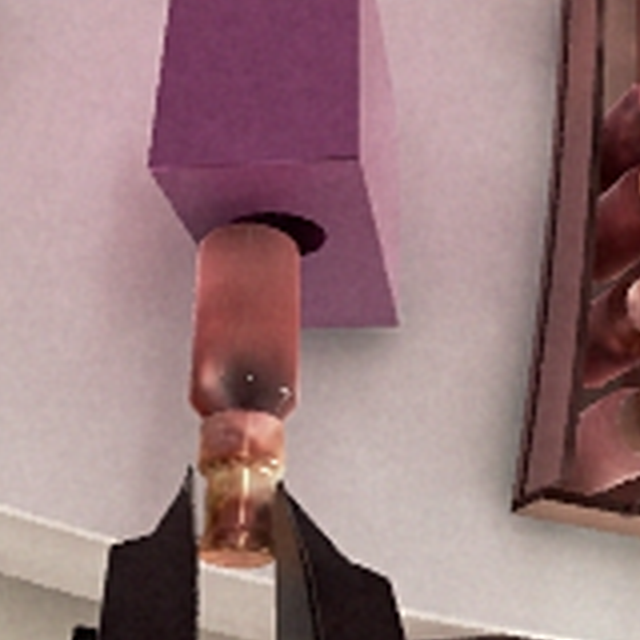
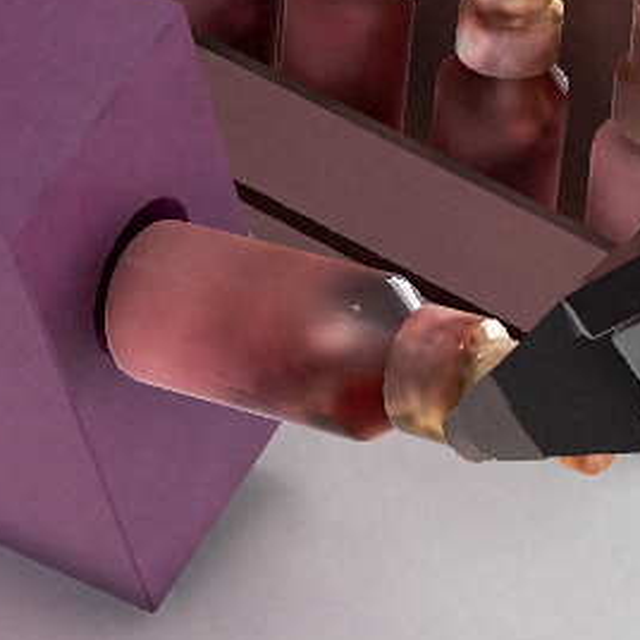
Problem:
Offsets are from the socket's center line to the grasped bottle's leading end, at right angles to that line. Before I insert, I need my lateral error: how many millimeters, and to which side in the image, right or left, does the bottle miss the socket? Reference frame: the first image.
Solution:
5 mm, left
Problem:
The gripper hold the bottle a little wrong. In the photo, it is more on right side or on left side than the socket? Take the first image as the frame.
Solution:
Left side
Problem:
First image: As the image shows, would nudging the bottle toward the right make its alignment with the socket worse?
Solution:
No
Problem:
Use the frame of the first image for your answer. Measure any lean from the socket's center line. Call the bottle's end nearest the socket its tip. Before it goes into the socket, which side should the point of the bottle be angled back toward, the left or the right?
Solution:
It should be angled back toward the right.
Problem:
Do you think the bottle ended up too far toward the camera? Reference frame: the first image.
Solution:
Yes
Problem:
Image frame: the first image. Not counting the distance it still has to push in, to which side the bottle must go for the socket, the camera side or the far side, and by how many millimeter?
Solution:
To the far side, 2 mm.
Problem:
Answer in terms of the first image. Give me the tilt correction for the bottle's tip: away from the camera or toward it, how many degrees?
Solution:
Toward the camera, 8°
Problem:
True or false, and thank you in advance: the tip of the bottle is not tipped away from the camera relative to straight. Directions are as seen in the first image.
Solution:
False
